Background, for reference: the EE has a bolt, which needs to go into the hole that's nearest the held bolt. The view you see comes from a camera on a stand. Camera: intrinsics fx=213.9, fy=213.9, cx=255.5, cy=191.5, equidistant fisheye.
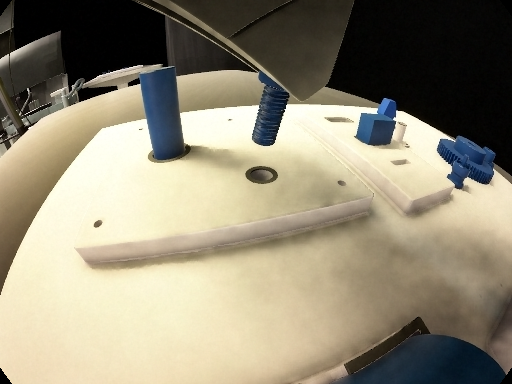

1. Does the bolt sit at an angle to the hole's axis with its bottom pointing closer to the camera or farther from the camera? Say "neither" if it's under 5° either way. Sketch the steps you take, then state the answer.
If it were straight, the bolt would be seen about 67° from end-on
It's seen about 59° from end-on
Its tail end leans 67 - 59 = 8° closer to the camera, so its bottom points farther from the camera
So: farther

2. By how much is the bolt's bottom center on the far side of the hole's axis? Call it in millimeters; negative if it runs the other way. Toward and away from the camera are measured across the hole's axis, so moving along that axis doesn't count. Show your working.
Bottom at (263, 139), hole at (261, 174)
Gap along the axis ≈ 15.8 mm
Pushed straight in, it lands at (261, 178)
Its miss has a component of 4.0 px closer to the camera
Scale that way ≈ 1.44 px/mm
Offset = 4.0 / 1.44 = 2.8 mm
So: -2.8
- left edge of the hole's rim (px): (250, 173)
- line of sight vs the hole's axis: 57°
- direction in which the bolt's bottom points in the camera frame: [-0.21, 0.67, 0.71]
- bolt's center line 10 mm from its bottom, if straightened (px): (264, 111)
